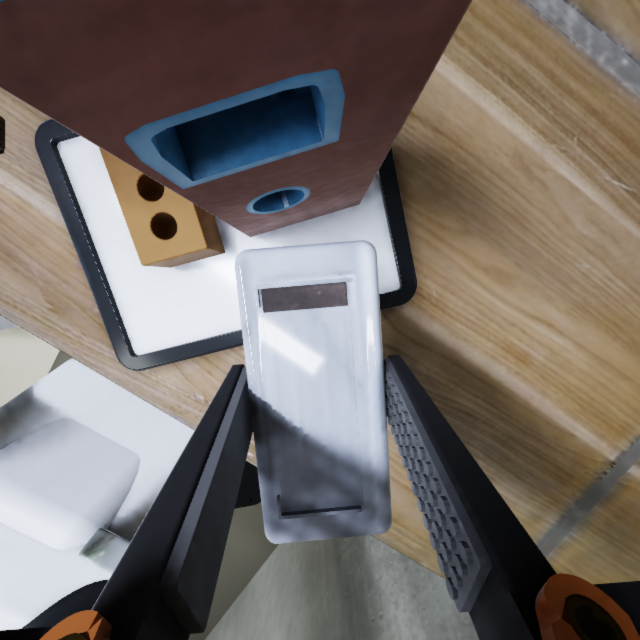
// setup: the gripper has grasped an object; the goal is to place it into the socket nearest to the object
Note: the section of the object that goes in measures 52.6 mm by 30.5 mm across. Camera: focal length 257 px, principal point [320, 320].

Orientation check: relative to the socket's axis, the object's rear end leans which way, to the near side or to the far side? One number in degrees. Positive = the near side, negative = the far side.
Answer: 3
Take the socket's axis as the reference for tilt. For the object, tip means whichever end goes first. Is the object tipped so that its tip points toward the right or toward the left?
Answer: Its tip points toward the right.
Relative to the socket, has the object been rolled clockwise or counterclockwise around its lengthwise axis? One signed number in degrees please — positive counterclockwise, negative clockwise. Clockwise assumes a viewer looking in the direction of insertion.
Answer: -1
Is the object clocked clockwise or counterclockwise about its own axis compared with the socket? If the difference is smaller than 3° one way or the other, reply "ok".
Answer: ok
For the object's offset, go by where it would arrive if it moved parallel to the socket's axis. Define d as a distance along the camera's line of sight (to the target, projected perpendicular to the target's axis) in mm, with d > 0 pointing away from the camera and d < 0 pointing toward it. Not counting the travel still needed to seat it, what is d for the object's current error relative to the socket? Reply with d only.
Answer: 7.6
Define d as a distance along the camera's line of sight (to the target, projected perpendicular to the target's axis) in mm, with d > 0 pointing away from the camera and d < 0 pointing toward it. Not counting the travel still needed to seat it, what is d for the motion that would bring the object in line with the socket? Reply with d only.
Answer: -7.6
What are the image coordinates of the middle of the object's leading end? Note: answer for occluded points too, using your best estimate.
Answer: [305, 247]
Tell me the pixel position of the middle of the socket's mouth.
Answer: [246, 139]
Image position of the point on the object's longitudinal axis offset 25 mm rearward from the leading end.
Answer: [310, 311]
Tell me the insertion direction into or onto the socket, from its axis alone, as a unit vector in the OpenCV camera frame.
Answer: [-0.28, -0.95, -0.15]
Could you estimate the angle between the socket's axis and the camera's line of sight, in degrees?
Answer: 62°
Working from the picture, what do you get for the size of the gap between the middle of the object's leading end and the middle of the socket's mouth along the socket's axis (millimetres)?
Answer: 37.5 mm
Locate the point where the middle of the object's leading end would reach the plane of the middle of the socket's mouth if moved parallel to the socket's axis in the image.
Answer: [275, 144]
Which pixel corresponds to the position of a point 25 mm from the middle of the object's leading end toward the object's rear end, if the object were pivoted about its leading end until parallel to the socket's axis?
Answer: [322, 309]
